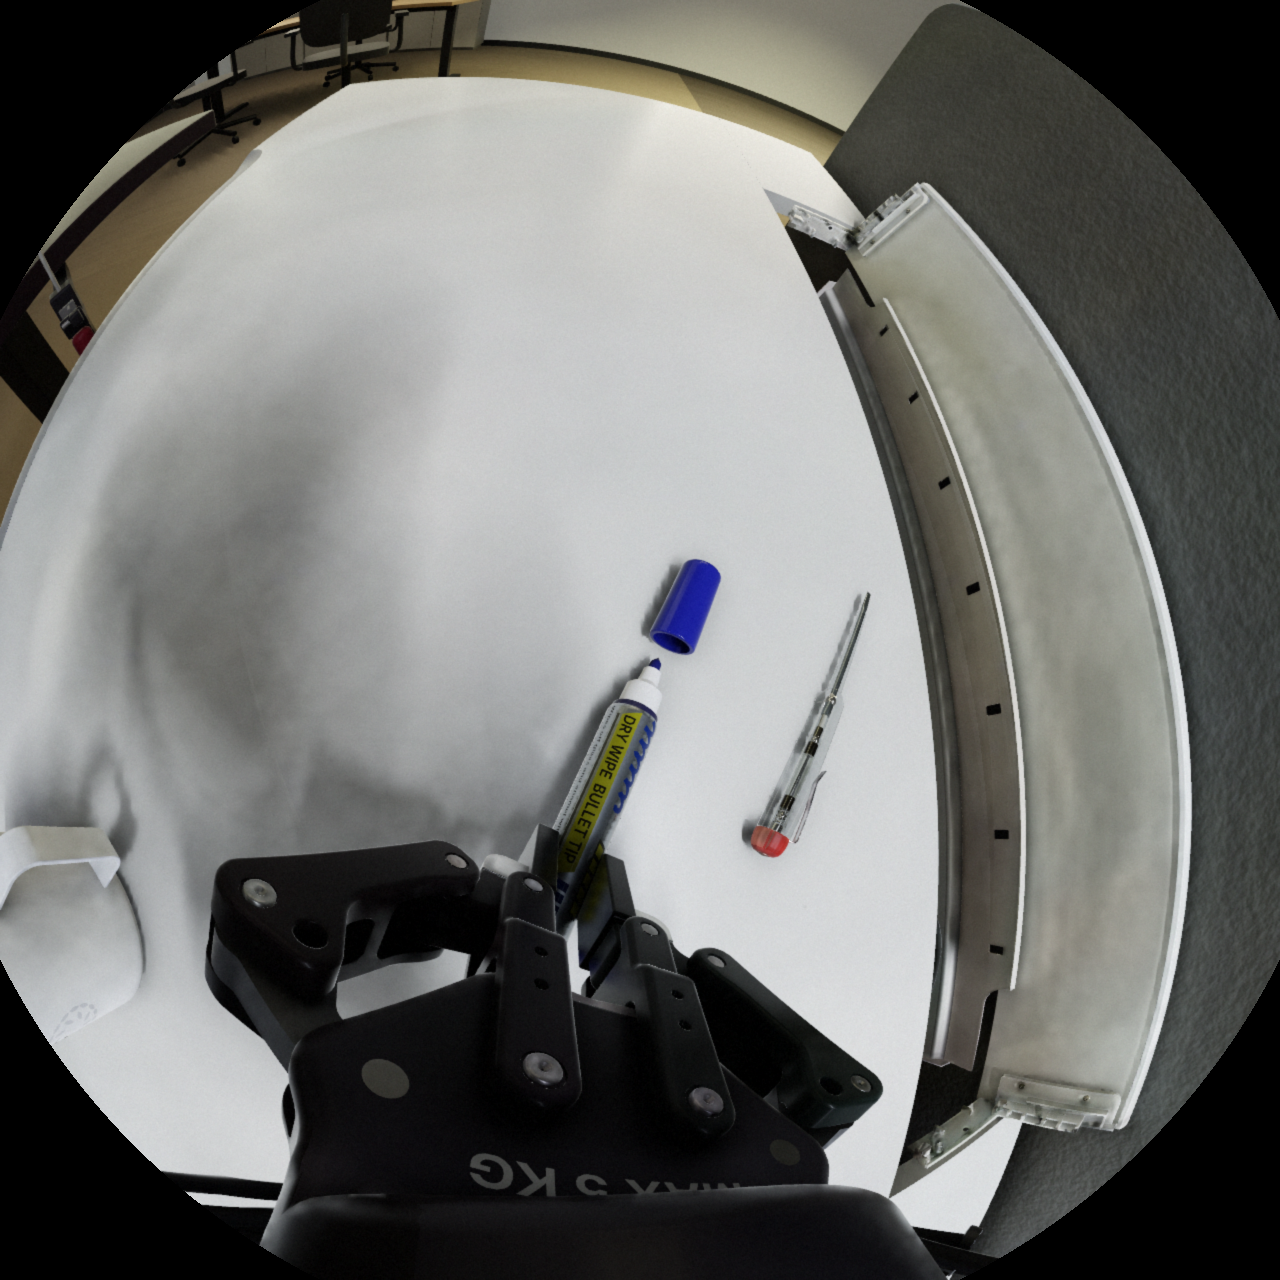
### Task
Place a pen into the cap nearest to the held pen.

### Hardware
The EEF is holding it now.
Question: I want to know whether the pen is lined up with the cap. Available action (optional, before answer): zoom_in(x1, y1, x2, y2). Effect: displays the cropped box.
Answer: zoom_in(610, 610, 730, 730)
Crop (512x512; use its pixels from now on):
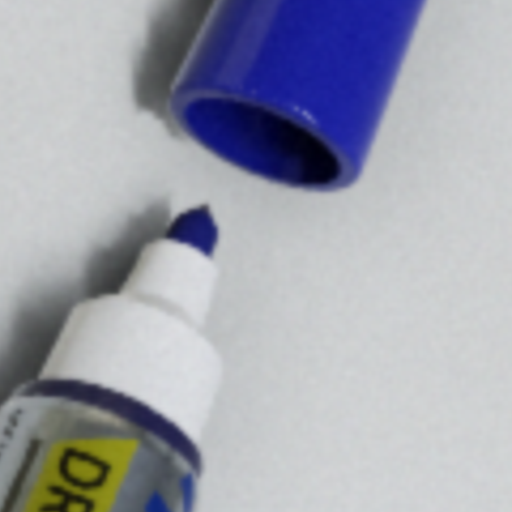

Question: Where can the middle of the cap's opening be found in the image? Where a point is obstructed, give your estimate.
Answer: x=262, y=142

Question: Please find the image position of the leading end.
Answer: x=207, y=202

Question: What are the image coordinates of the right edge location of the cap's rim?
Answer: x=339, y=175

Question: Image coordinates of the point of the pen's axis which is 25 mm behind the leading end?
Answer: x=109, y=431

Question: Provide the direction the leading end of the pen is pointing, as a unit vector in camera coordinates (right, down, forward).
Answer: [0.36, -0.77, 0.53]

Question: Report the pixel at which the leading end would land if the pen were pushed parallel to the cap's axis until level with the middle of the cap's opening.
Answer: x=235, y=138

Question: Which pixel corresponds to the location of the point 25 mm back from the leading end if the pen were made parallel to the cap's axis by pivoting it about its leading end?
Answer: x=98, y=447

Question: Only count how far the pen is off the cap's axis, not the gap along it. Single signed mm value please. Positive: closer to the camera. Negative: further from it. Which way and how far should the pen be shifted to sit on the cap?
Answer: 2

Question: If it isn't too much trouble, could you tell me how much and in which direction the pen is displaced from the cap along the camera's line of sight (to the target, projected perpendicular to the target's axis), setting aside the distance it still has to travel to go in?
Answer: 2 mm away from the camera

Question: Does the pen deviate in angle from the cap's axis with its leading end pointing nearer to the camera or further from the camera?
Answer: further

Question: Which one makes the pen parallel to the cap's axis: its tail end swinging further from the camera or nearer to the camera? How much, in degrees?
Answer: further, 12°

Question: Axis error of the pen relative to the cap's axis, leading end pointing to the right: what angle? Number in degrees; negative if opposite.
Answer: -1
